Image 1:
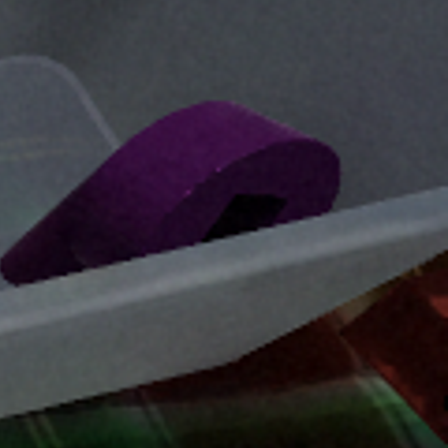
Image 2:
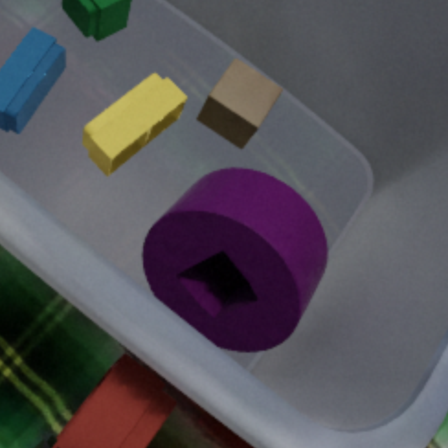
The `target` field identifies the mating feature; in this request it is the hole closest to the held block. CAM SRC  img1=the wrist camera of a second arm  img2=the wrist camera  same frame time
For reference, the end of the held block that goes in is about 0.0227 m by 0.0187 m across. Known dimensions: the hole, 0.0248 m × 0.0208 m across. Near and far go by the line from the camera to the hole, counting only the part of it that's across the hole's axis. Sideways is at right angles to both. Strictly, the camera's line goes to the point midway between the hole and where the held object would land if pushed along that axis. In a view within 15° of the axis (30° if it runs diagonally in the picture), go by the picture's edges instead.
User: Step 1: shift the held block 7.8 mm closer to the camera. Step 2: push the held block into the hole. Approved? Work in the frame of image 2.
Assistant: No. That move goes the wrong way. Swing the held block's rear end 19 degrees closer to the camera, pivoting on its leading end. Turn it 15 degrees clockwise, as seen from its rear end. Shift the held block 7.8 mm farther from the camera. Then slide it straight in.
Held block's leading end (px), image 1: [402, 297]
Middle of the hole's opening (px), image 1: [236, 232]
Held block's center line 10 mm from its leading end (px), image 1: [431, 325]
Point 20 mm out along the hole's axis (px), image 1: [292, 264]
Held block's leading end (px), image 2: [145, 380]
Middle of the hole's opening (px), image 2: [217, 286]
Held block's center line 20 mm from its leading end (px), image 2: [101, 439]
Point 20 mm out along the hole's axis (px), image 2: [189, 323]
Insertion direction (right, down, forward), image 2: [0.52, -0.55, 0.65]
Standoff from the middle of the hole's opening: 51.3 mm
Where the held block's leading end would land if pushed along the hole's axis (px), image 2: [226, 272]
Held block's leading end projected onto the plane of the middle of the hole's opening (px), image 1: [244, 210]
